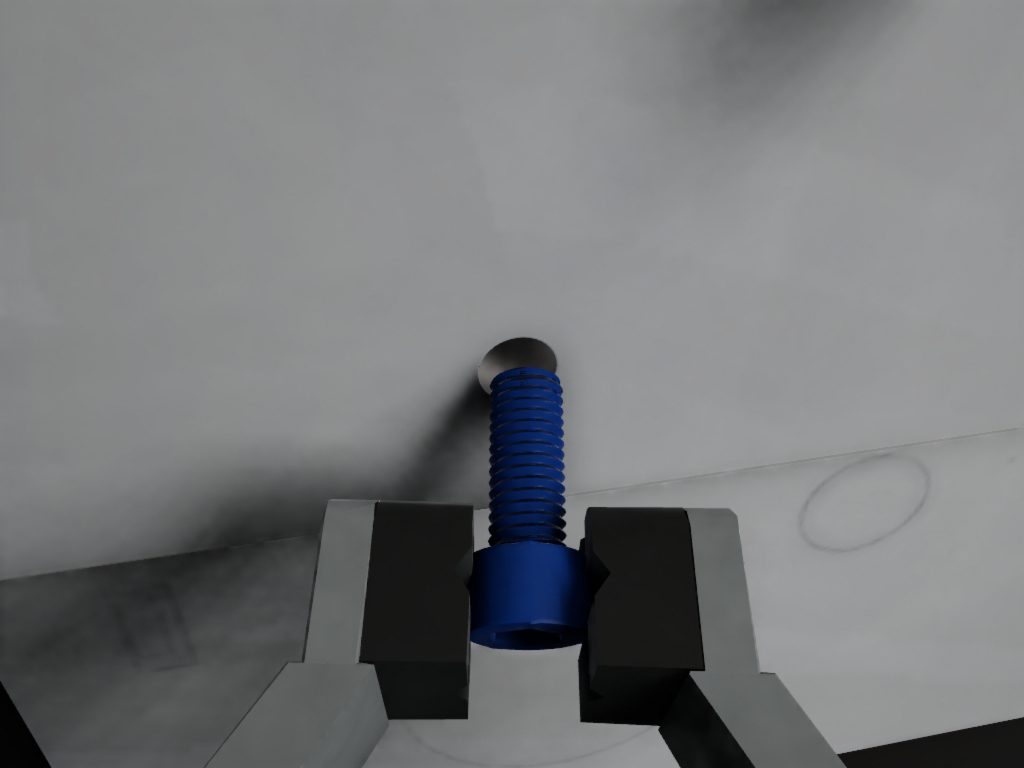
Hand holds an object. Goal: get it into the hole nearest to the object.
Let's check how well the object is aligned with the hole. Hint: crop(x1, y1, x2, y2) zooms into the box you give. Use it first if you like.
crop(280, 180, 700, 600)
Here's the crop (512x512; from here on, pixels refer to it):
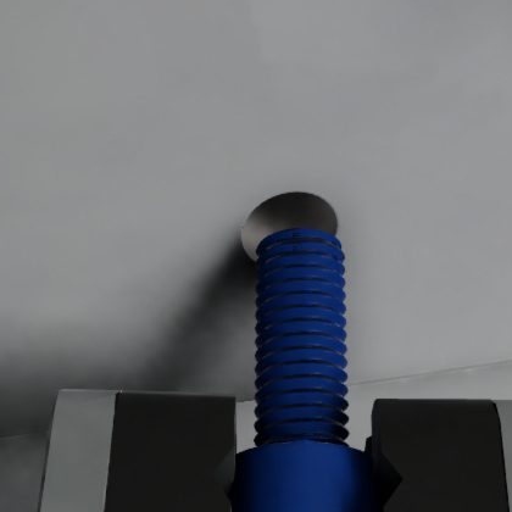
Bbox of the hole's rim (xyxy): [242, 193, 336, 269]
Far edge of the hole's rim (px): (301, 266)
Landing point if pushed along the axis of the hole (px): (293, 229)
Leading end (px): (300, 248)
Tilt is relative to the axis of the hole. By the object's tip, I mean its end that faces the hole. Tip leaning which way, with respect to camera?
Toward the camera.
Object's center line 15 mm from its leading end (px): (301, 403)
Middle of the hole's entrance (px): (290, 232)
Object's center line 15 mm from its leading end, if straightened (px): (338, 361)
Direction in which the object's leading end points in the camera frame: [0.00, -0.89, 0.45]
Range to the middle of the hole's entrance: 11.0 cm
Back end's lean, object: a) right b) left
b
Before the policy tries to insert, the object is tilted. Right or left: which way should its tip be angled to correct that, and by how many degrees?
Left, 16.0 degrees
